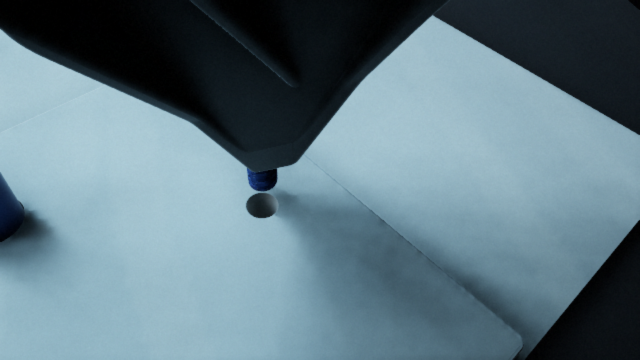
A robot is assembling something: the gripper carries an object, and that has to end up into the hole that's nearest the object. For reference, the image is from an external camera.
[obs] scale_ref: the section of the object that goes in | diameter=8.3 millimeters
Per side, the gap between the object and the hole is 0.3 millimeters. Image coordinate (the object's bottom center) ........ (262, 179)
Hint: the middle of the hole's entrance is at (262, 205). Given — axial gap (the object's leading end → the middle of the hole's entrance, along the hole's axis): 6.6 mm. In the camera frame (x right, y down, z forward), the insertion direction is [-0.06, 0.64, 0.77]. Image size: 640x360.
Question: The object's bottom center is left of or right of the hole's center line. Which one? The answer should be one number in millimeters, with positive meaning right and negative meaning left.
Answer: 0
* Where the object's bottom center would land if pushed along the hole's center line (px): (263, 193)
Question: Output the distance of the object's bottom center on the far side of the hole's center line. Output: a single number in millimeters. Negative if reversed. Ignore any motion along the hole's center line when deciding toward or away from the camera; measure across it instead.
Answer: 4
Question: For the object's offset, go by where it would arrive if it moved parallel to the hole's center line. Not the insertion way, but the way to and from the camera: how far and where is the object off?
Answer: 4 mm too far from the camera
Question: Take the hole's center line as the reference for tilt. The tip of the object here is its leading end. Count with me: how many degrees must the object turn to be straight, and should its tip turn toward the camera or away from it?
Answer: 7.5 degrees, toward the camera.
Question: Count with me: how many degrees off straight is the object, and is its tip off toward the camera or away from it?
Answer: 7.5 degrees, away from the camera.
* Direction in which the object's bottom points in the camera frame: [-0.05, 0.53, 0.85]
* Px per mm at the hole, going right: 3.5
